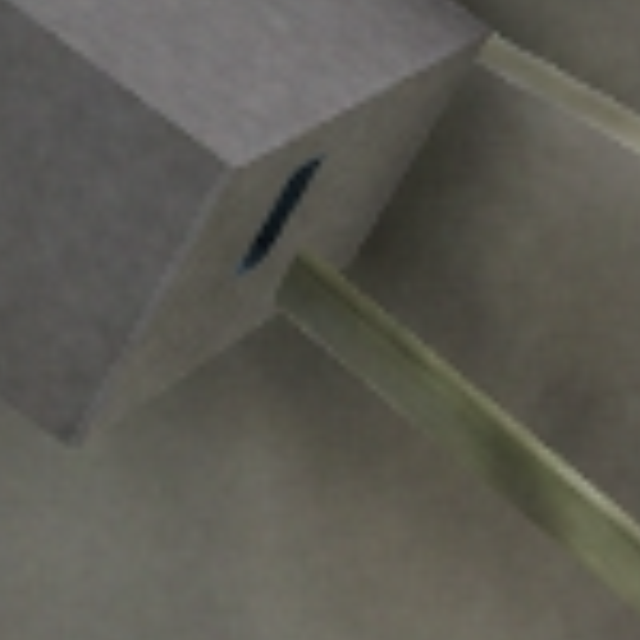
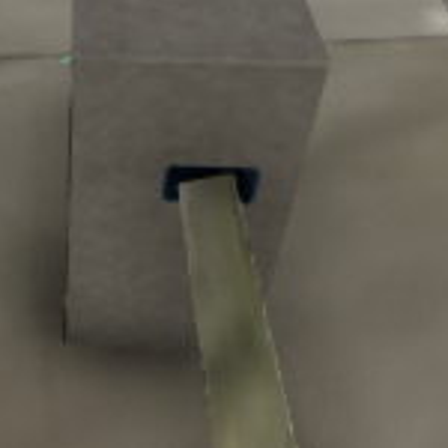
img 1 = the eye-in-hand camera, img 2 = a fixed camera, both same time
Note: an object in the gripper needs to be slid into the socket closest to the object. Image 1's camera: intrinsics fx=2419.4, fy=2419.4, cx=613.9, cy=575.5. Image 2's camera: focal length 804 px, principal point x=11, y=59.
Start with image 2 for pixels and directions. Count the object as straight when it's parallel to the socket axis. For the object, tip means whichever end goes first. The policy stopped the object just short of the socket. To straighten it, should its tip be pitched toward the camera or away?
Its tip should be pitched toward the camera.
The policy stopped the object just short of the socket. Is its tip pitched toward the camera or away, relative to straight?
Its tip is pitched away from the camera.
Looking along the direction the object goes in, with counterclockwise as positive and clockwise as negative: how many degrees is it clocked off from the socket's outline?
18°
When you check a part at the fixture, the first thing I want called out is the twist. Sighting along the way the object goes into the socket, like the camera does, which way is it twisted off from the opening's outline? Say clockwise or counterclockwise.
counterclockwise
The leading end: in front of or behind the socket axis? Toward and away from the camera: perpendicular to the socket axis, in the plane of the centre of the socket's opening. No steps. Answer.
In front
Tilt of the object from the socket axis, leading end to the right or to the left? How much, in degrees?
1° left
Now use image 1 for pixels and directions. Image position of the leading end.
x=289, y=275
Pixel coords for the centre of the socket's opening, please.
x=278, y=216
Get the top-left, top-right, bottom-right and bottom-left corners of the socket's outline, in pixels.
x=293, y=172, x=324, y=154, x=264, y=258, x=233, y=277
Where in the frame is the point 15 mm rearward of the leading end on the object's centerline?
x=465, y=423
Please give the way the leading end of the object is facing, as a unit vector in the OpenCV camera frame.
[-0.76, -0.64, 0.10]
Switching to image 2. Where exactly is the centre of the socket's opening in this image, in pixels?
x=210, y=185
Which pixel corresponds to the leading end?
x=206, y=183
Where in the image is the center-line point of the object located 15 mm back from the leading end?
x=229, y=308
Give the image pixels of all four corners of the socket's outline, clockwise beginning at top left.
x=168, y=165, x=259, y=169, x=251, y=203, x=163, y=200
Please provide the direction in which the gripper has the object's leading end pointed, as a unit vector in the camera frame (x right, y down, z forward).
[0.09, -0.51, 0.85]
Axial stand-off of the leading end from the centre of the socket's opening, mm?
3.3 mm
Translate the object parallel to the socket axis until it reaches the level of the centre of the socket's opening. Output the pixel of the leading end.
x=202, y=158
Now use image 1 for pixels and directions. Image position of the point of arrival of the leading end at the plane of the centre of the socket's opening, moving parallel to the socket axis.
x=247, y=244
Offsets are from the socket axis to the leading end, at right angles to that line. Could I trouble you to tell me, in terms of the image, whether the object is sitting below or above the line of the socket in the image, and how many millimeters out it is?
Below, 2.7 mm
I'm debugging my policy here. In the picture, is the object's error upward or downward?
Downward
